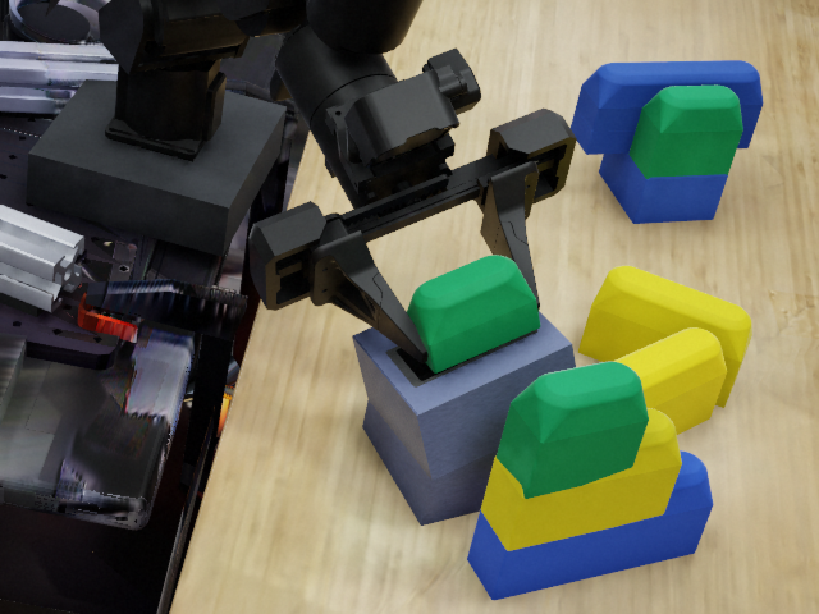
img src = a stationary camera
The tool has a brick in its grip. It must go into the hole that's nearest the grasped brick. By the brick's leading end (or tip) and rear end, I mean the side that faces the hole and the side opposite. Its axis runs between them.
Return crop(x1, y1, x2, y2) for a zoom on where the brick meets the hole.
crop(370, 180, 640, 450)
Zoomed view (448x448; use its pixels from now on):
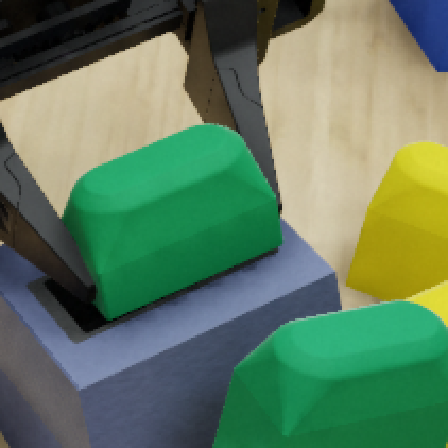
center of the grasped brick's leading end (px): (175, 258)
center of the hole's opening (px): (152, 267)
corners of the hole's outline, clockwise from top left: (42, 282), (216, 204), (263, 252), (85, 334)
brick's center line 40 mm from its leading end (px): (155, 158)
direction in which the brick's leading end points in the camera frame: [0.18, 0.80, 0.58]
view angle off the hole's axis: 52°
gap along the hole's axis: 3.6 mm
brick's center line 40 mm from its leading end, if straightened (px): (155, 160)
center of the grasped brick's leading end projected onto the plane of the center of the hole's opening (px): (177, 266)
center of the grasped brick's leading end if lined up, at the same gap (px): (150, 259)

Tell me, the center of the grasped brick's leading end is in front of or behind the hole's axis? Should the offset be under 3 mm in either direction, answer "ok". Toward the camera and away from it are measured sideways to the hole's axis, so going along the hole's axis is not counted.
ok

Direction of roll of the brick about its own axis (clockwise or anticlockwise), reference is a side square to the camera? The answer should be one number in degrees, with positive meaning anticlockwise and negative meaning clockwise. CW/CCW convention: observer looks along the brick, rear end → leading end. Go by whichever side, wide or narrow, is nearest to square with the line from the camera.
+20

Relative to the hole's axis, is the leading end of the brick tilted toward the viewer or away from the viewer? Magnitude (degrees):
toward, 1°

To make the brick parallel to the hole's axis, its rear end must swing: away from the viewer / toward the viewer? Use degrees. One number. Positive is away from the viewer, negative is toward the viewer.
-1
